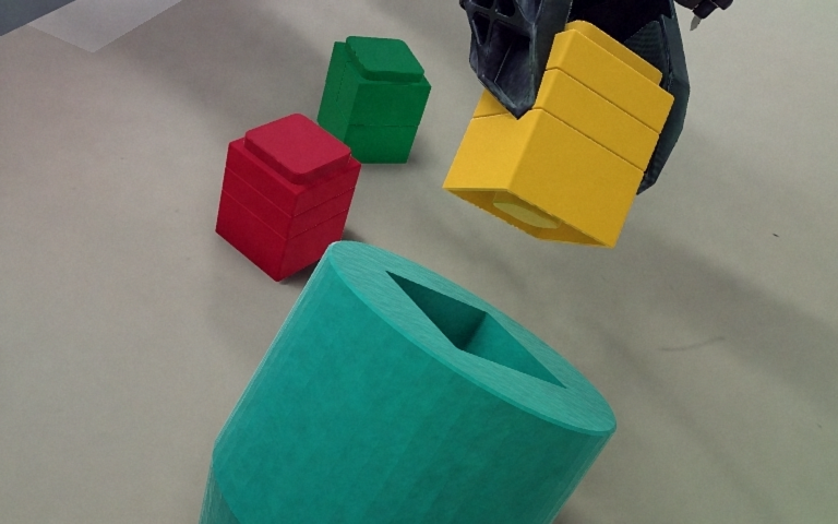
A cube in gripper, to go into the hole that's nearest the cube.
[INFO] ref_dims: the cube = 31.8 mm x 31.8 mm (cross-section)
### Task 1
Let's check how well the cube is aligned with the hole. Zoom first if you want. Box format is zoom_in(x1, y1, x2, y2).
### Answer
zoom_in(290, 10, 750, 470)
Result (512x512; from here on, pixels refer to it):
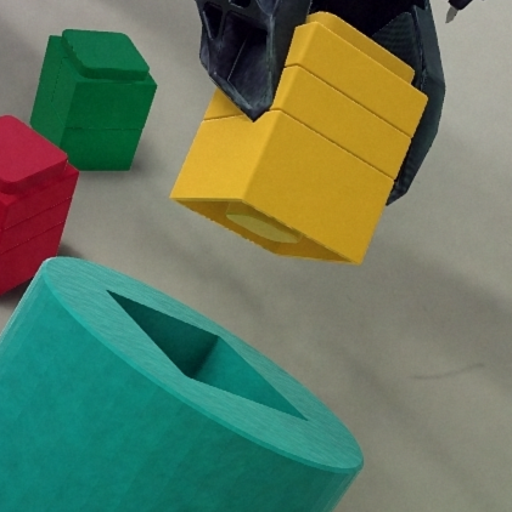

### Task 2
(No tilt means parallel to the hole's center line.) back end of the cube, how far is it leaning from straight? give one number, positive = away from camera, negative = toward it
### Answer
+15°

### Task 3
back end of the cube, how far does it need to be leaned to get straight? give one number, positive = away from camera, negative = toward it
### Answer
-15°

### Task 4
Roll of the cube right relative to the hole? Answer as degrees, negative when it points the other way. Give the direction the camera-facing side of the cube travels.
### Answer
-13

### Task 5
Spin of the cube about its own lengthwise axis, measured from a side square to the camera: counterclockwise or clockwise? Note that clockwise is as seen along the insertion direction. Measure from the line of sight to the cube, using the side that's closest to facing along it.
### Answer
counterclockwise

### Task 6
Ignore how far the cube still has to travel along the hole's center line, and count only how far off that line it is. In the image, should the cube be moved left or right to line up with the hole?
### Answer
Right

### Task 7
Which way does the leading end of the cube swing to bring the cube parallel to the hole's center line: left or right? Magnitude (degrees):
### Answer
10° left

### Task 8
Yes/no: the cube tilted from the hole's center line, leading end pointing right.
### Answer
yes

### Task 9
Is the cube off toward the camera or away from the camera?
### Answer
away from the camera

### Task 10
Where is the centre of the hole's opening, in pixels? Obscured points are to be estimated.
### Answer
(205, 354)

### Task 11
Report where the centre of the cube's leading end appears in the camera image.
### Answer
(260, 230)

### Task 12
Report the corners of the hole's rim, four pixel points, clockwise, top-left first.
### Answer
(104, 288), (220, 336), (310, 422), (185, 376)

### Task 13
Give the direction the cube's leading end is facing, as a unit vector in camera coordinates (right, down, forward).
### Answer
[-0.39, 0.91, -0.09]

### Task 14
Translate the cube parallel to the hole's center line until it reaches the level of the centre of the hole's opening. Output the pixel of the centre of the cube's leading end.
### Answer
(200, 325)
